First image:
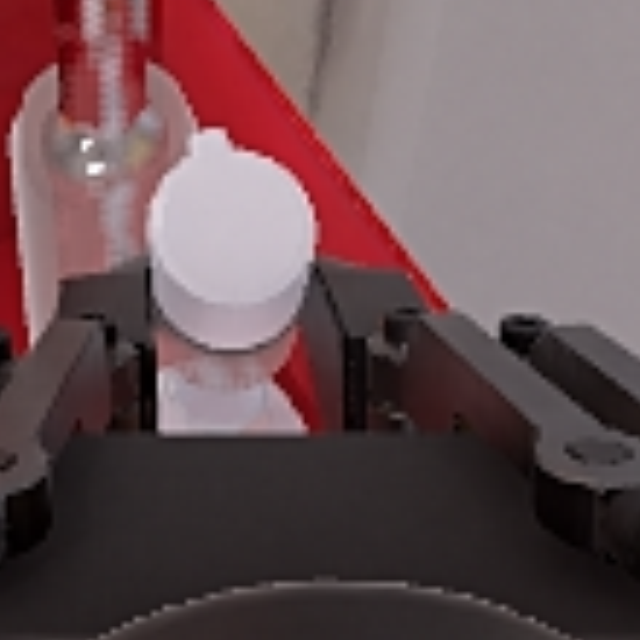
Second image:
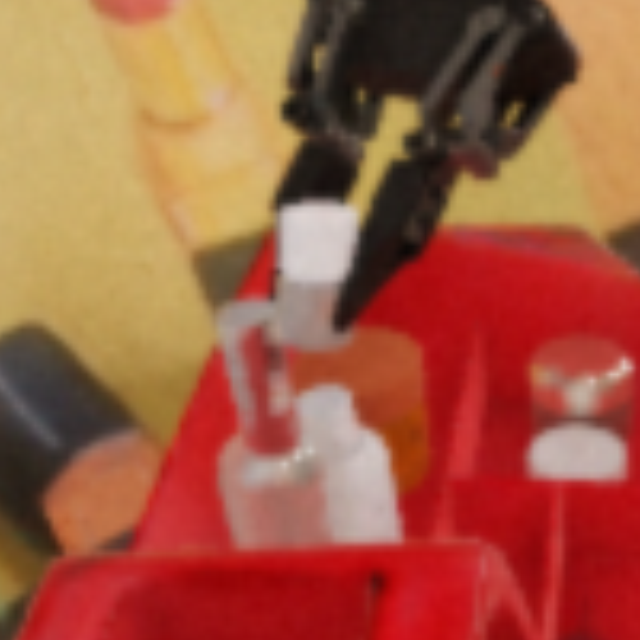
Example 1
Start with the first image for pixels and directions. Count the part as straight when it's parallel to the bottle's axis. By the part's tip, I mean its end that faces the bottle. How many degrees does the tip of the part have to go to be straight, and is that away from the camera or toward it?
15°, toward the camera
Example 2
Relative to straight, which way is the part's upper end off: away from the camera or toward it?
Its upper end is off toward the camera.
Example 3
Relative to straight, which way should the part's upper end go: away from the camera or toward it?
Its upper end should go away from the camera.
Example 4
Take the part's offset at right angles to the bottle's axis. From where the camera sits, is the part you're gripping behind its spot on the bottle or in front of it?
In front
